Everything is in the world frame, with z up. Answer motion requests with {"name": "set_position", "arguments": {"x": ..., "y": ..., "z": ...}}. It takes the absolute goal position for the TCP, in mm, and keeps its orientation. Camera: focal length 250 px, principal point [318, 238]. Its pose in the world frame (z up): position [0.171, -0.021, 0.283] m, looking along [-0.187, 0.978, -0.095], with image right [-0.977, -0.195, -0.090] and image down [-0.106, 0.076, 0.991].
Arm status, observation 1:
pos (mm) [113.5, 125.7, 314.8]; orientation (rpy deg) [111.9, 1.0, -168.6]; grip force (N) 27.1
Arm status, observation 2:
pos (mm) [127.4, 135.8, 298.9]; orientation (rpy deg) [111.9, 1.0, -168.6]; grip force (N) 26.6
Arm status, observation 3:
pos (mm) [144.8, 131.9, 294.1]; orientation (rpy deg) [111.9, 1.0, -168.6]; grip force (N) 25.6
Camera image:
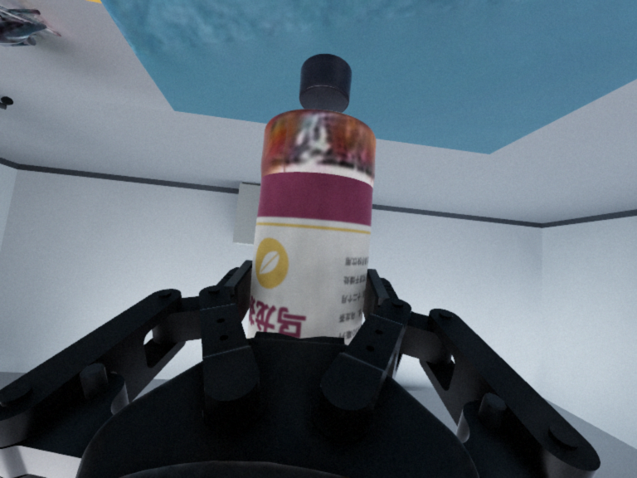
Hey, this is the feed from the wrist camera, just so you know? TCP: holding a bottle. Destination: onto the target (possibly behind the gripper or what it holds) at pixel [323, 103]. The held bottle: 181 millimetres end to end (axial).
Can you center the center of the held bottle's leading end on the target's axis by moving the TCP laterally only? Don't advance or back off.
{"name": "set_position", "arguments": {"x": 143.9, "y": 135.9, "z": 294.1}}

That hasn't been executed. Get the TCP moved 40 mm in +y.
{"name": "set_position", "arguments": {"x": 144.8, "y": 171.9, "z": 294.1}}
